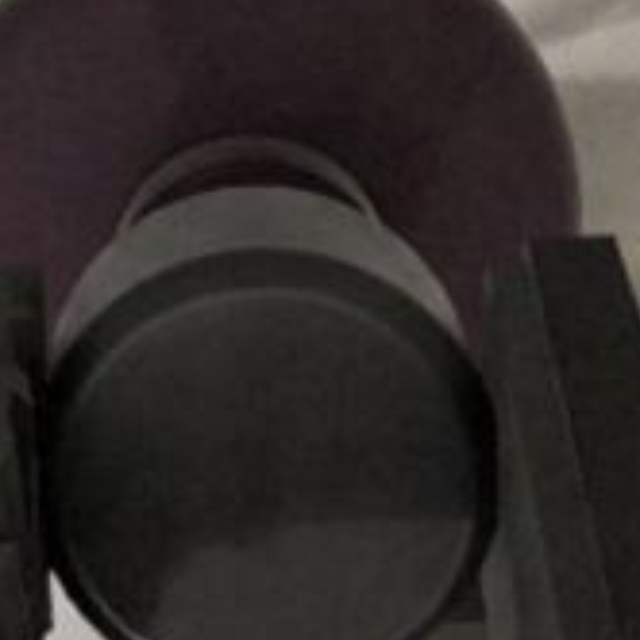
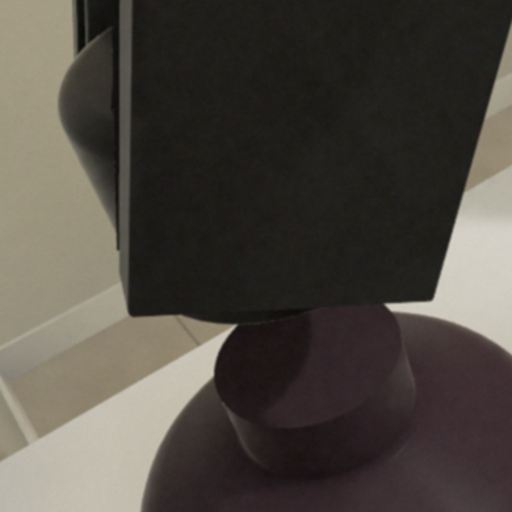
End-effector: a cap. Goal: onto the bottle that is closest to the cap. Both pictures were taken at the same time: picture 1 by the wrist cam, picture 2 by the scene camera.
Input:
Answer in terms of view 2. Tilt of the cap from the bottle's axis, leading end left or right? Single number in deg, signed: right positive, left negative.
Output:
0
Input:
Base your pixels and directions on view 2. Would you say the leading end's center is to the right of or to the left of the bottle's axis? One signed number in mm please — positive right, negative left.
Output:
+2
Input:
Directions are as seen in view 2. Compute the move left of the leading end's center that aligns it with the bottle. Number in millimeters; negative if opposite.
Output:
+2
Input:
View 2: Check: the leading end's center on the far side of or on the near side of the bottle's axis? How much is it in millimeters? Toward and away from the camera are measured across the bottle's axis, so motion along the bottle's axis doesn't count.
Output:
0 mm
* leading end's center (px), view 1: (257, 389)
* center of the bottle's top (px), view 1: (251, 299)
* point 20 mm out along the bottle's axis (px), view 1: (256, 362)
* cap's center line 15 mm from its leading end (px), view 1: (262, 450)
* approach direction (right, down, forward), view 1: [0.04, -0.15, 0.99]
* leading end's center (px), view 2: (278, 226)
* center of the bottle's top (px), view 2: (307, 352)
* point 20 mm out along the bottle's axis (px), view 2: (265, 239)
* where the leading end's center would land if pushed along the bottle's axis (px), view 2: (321, 347)
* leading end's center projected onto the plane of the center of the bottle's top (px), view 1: (252, 321)
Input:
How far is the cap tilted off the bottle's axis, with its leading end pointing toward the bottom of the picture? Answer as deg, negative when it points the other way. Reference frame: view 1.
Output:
0
